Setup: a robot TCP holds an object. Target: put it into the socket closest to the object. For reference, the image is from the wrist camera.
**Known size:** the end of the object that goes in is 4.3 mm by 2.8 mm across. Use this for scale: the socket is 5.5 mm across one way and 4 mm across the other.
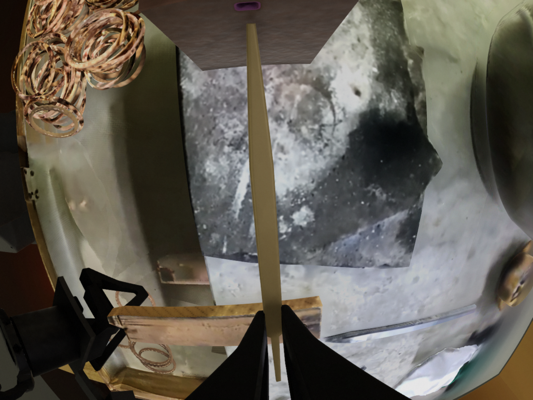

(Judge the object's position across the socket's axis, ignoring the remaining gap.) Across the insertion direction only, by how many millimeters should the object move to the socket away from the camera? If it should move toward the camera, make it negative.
-8 mm
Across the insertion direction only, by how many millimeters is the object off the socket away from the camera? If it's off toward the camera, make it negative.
+8 mm
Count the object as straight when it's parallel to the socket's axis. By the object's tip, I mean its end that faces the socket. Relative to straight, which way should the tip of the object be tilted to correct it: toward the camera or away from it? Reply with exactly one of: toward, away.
away
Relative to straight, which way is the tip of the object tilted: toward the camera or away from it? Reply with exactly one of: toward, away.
toward
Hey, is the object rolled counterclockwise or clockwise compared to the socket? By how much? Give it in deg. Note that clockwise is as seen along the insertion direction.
Can't tell exactly from this view: probably between 19° clockwise and 11° counterclockwise. A closer look or another angle would help.
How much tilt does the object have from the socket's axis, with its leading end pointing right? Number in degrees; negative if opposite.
-1
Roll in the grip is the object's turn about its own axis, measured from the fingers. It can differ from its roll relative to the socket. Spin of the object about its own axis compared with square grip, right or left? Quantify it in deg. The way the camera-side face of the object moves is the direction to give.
Can't tell exactly from this view: somewhere between 14° left and 16° right. I'd look again from closer, or from another side.
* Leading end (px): [250, 23]
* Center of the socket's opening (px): [247, 6]
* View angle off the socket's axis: 61°
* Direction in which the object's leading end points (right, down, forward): [-0.07, -0.91, -0.40]
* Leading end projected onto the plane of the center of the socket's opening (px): [250, 18]
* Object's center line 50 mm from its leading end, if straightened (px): [261, 199]
